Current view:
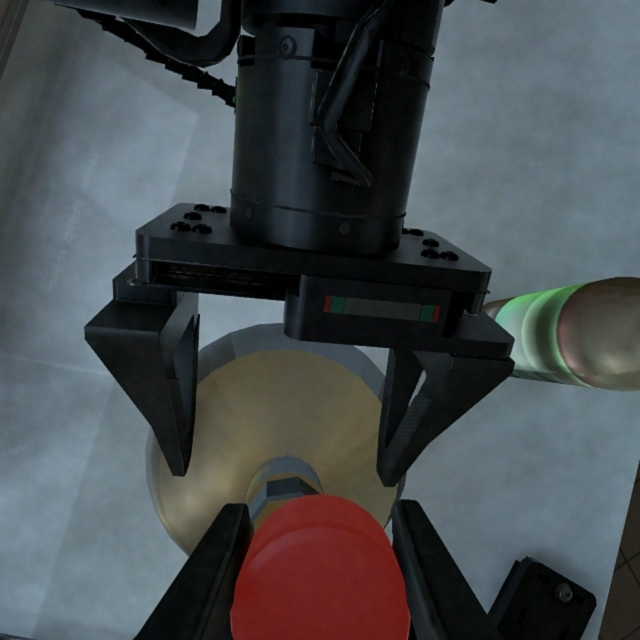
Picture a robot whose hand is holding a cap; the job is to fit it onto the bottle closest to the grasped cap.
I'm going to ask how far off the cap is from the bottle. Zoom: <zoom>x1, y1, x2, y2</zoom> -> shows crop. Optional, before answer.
<zoom>80, 290, 430, 640</zoom>
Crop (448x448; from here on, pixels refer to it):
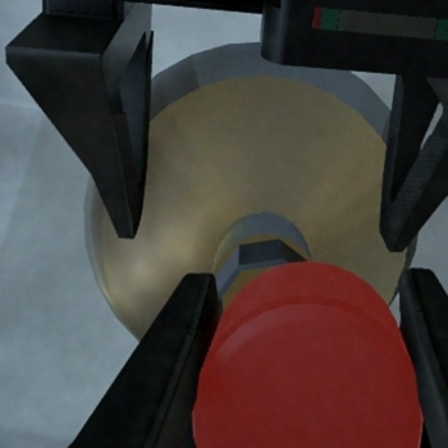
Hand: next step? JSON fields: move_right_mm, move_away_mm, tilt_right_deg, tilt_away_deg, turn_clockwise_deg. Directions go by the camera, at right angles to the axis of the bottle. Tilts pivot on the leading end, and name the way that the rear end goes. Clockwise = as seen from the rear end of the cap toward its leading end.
{"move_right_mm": -6.5, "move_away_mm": 7.2, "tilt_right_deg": 6, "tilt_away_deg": 2, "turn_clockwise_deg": 0}
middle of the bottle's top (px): (267, 316)
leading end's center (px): (307, 355)
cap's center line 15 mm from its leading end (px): (307, 402)
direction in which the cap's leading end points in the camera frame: [0.00, 0.08, 1.00]
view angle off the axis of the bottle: 22°
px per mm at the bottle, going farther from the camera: 4.4
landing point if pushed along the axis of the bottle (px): (290, 278)
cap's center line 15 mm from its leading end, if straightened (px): (319, 404)
